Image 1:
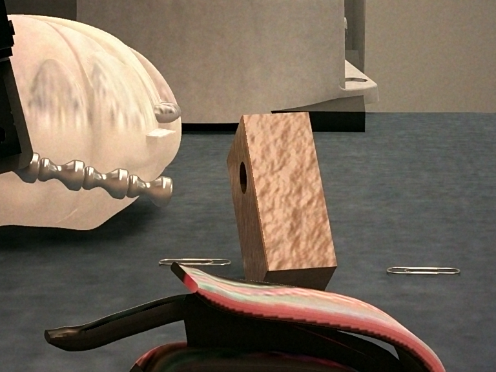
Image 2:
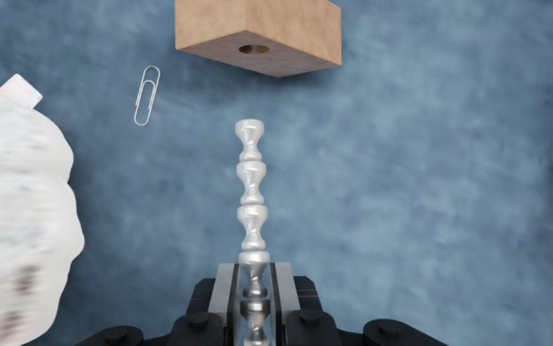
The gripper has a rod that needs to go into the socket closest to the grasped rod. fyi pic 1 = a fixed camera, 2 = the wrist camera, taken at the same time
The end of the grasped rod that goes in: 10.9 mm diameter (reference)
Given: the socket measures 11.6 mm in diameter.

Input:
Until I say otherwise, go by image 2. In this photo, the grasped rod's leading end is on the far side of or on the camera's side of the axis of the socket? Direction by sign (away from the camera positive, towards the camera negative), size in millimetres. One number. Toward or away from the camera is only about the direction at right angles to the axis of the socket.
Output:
4.5

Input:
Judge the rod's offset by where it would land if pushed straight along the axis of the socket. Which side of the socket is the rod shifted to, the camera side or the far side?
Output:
The far side, 4.5 mm.

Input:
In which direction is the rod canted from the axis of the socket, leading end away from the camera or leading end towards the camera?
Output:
away

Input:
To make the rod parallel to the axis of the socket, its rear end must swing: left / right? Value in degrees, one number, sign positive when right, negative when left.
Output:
-1

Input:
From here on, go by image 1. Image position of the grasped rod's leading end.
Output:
(169, 192)

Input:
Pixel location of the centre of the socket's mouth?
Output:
(243, 177)

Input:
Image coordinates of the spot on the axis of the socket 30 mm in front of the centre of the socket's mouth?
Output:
(160, 182)

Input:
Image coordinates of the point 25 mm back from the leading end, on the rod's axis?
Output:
(101, 180)

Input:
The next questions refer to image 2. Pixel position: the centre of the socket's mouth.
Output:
(254, 49)

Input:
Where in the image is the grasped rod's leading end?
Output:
(249, 123)

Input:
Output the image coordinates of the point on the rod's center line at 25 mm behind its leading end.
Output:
(251, 187)

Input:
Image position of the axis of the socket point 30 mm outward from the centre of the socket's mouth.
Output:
(255, 130)

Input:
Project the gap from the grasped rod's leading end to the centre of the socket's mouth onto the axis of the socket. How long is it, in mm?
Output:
26.6 mm

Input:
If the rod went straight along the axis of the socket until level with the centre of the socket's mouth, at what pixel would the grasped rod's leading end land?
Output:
(248, 53)

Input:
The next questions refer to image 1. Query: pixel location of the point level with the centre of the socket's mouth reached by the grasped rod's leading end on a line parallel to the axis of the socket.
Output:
(241, 188)

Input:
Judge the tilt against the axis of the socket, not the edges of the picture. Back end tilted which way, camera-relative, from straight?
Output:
Toward the camera.

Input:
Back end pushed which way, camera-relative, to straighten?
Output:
Away from the camera.
